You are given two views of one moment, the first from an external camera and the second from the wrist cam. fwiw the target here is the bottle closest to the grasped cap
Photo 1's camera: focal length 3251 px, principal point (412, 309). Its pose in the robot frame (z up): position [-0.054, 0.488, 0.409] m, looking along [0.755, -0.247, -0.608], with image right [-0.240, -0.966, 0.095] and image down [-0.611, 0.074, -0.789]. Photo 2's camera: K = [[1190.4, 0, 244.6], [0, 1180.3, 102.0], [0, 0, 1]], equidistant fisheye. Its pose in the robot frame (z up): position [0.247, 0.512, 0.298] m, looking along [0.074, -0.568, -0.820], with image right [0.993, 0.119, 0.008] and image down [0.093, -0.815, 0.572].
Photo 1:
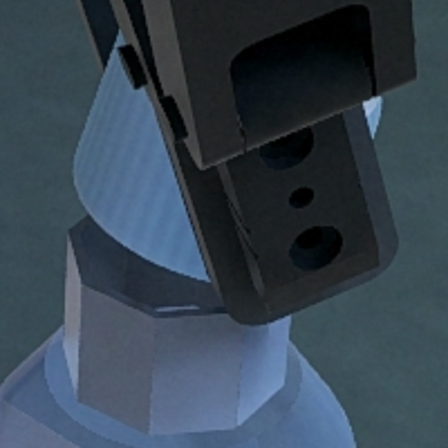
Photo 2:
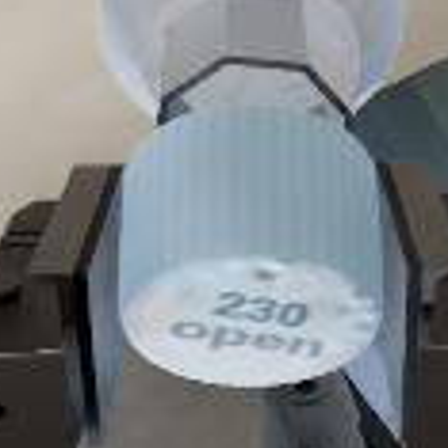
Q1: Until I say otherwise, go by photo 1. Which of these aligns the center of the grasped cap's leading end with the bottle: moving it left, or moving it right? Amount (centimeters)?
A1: Left, 0.3 cm
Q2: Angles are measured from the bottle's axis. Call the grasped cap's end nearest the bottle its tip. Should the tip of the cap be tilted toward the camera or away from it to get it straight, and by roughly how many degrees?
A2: Away from the camera, 4.1°
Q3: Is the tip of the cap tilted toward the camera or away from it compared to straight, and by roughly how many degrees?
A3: Toward the camera, 4.1°
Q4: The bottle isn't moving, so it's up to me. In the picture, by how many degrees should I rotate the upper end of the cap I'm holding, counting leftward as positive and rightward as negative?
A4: 12.7°
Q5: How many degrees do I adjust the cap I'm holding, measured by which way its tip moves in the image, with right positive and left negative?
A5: 12.7°
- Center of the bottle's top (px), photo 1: (181, 249)
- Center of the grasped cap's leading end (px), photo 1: (204, 206)
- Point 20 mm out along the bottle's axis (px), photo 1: (190, 116)
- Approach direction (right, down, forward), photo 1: [-0.10, 0.79, 0.61]
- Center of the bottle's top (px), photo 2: (253, 140)
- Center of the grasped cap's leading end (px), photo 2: (250, 184)
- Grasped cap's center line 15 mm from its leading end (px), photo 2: (250, 278)
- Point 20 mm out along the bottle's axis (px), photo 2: (255, 237)
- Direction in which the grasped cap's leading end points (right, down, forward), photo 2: [0.00, -0.75, 0.67]
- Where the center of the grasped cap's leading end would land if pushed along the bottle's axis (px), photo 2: (250, 154)
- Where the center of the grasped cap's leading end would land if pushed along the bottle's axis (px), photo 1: (201, 249)
